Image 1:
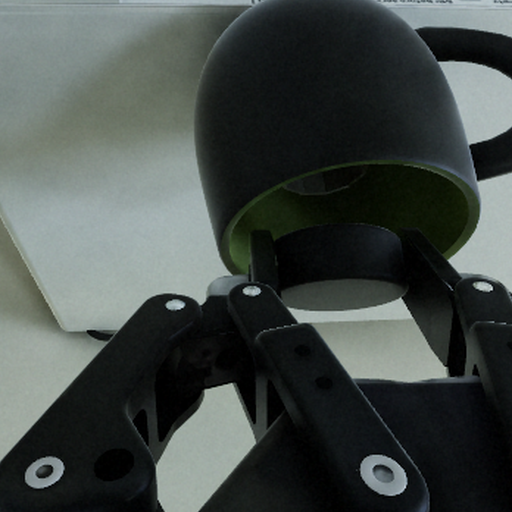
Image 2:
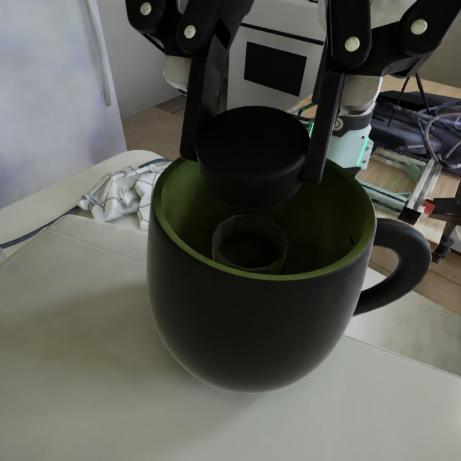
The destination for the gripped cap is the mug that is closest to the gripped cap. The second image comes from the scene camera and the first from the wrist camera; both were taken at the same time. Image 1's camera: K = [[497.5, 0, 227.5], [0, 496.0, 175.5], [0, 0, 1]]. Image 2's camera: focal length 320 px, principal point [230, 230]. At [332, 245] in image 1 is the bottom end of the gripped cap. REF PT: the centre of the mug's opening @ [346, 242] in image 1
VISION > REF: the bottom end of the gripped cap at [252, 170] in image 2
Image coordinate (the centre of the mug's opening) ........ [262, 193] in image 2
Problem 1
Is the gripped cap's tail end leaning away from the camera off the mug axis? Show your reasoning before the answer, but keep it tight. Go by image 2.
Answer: If it were straight, the gripped cap would be seen about 57° from end-on
It's seen about 46° from end-on
Its tail end leans 57 - 46 = 11° towards the camera, so its leading end points away from the camera
Answer: No

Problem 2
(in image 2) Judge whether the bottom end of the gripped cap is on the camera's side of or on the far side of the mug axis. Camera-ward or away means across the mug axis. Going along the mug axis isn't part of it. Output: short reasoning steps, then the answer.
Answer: Image 2: leading end at [252, 170], mug at [262, 193]
Image 1: leading end at [332, 245], mug at [346, 242]
Let g be the gap along the axis, d the offset away from image 2's camera, and s the offset to the right in image 2
s ≈ -5.4 mm
In image 2 it looks 8.6 mm out along the axis: 0.8 g + 0.6 d + 0.02 s = 8.6
In image 1 it looks 0.1 mm out along the axis: 0.87 g - 0.5 d + 0.05 s = 0.1
Solving: g = 5.0 mm, d = 7.9 mm
Answer: Far side

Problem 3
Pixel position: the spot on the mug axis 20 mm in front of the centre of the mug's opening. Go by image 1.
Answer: [359, 295]

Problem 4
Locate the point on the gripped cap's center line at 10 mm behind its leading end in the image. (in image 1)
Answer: [335, 275]

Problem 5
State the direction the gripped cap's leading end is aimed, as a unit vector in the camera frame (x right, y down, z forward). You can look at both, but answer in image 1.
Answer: [0.00, -0.88, 0.47]

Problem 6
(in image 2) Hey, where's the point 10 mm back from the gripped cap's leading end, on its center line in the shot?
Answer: [252, 152]

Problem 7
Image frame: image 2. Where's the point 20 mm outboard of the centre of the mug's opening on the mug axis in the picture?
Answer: [269, 149]

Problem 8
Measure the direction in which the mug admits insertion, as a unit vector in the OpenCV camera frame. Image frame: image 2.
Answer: [-0.06, 0.71, 0.70]

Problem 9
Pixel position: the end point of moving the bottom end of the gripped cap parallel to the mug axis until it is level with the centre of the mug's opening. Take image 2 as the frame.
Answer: [251, 180]

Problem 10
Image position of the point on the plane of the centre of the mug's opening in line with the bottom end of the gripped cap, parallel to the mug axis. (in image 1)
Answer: [329, 233]

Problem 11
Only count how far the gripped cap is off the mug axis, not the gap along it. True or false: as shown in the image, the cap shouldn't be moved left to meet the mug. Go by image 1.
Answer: True

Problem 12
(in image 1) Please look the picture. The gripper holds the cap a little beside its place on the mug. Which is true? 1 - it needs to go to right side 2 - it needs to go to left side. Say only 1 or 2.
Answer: 1

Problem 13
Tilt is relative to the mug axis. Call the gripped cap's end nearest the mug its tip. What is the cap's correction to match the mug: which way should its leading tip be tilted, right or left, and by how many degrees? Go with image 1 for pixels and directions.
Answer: Left, 6 degrees

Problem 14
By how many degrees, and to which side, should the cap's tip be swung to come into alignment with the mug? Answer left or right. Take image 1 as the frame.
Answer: 6 degrees, left

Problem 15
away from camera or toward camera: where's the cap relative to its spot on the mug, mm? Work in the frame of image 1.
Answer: toward camera, 8.3 mm

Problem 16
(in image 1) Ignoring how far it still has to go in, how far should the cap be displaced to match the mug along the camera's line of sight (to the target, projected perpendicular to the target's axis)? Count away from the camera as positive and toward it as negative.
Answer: +8.3 mm
